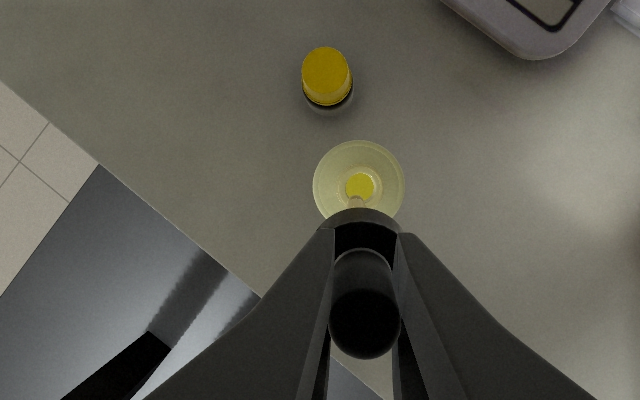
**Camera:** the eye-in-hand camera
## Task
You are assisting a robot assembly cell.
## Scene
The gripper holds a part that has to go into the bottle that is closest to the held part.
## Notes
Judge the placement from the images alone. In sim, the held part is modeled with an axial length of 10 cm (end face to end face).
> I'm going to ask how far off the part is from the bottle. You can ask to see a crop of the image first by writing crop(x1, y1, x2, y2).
crop(300, 140, 400, 240)
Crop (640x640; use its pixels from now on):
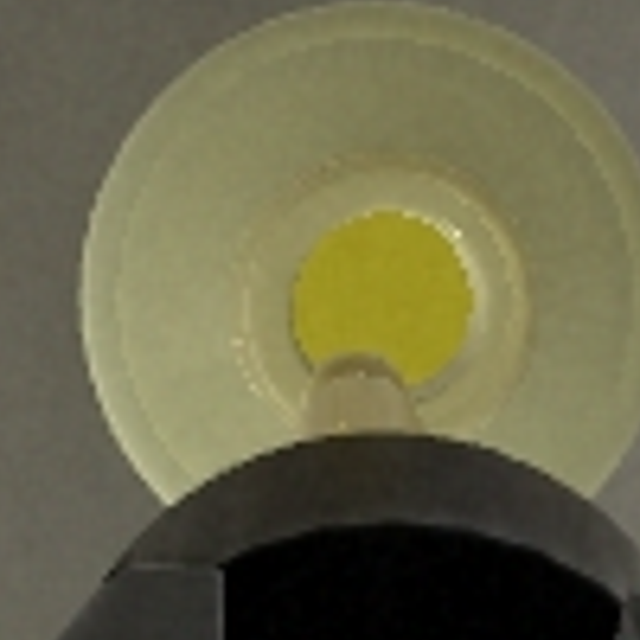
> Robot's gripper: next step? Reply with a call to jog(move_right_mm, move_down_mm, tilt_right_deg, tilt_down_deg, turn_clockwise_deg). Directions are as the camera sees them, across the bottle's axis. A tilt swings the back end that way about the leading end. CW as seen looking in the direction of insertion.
jog(2.1, -4.5, 0, -9, 0)
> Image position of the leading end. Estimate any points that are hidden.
(356, 393)
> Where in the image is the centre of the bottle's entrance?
(389, 308)
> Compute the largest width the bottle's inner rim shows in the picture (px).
194
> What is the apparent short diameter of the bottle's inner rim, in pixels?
190
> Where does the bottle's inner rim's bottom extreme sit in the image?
(388, 405)
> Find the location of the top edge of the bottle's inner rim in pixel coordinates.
(389, 211)
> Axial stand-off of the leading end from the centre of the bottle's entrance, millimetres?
Unclear when looking along the axis: roughly 3 to 21 mm. A side view would help.
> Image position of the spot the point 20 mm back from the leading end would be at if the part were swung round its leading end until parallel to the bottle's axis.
(364, 415)
